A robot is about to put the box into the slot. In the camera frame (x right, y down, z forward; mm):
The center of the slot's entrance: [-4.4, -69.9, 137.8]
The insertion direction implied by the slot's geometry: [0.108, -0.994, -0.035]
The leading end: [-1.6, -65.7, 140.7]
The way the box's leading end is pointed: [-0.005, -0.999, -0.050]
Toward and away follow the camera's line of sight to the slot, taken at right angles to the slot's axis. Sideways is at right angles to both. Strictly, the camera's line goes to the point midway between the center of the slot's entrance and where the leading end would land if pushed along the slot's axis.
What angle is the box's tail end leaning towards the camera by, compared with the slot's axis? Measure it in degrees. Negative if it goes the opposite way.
-0.4
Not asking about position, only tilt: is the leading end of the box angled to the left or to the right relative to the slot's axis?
left
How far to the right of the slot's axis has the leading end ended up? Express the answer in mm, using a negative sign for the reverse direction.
3.4
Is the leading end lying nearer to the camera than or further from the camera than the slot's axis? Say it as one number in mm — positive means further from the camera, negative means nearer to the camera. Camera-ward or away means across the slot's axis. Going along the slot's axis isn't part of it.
2.6
